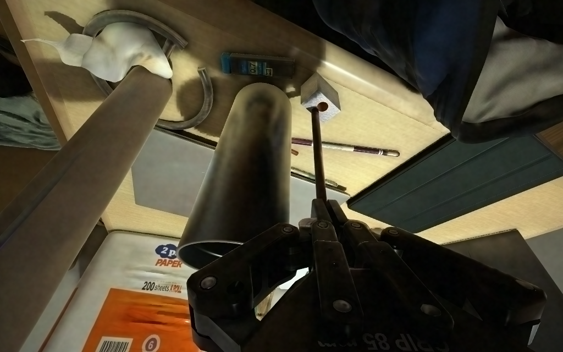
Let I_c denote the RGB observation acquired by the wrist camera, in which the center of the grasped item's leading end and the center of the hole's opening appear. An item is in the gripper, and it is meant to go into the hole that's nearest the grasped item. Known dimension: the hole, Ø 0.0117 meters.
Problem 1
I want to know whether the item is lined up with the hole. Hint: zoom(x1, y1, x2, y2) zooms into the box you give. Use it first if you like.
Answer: zoom(260, 70, 360, 170)
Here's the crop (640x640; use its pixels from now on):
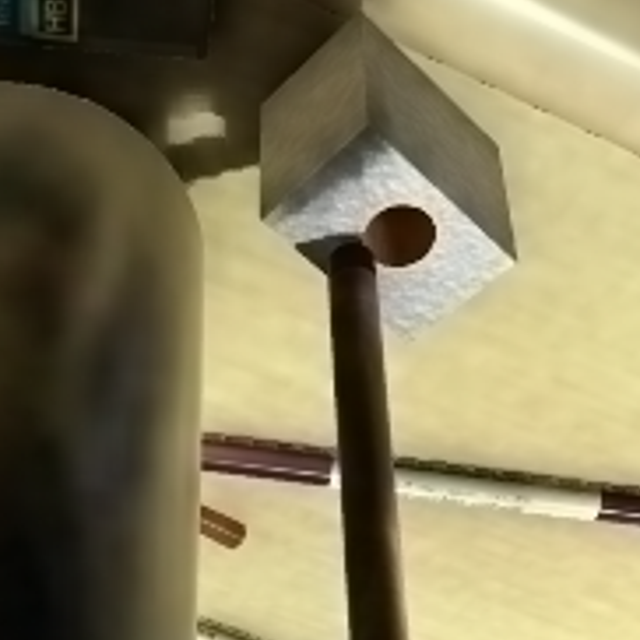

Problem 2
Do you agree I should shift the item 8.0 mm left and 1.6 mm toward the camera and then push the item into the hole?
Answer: No. That move goes the wrong way. Swing the item's rear end 4 degrees toward the camera, pivoting on its leading end. Move the item 8.0 mm right and 1.6 mm toward the camera. Then guide it straight in.
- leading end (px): (350, 258)
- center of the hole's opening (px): (399, 236)
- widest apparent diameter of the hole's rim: 74 px
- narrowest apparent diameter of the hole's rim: 61 px
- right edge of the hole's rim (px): (436, 232)
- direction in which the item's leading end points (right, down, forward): [0.04, -0.82, 0.57]
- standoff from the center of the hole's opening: 2.0 mm
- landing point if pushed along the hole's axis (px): (350, 251)
